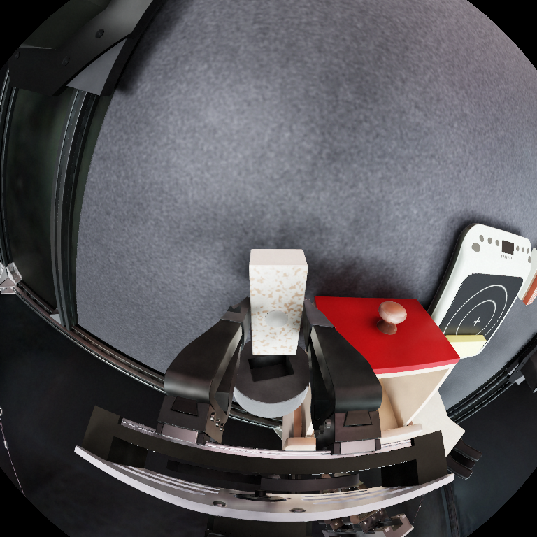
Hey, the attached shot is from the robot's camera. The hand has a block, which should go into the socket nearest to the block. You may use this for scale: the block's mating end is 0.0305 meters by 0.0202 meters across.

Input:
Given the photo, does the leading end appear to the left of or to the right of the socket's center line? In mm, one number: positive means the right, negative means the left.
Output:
2
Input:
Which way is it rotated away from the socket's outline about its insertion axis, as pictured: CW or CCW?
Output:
CW
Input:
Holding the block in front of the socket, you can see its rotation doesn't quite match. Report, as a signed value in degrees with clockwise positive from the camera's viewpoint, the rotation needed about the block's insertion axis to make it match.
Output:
-12 degrees
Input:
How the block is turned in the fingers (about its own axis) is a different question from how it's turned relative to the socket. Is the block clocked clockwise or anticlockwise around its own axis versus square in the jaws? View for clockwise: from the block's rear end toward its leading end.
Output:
anticlockwise
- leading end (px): (274, 344)
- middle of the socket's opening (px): (270, 366)
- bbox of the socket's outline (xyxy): [247, 352, 294, 382]
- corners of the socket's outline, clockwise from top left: (247, 358), (286, 352), (294, 374), (252, 382)
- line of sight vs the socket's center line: 34°
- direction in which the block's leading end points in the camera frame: [-0.01, 0.86, 0.51]
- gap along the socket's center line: 25 mm
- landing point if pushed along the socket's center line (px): (273, 364)
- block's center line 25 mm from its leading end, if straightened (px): (275, 321)
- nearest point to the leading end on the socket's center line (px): (271, 347)
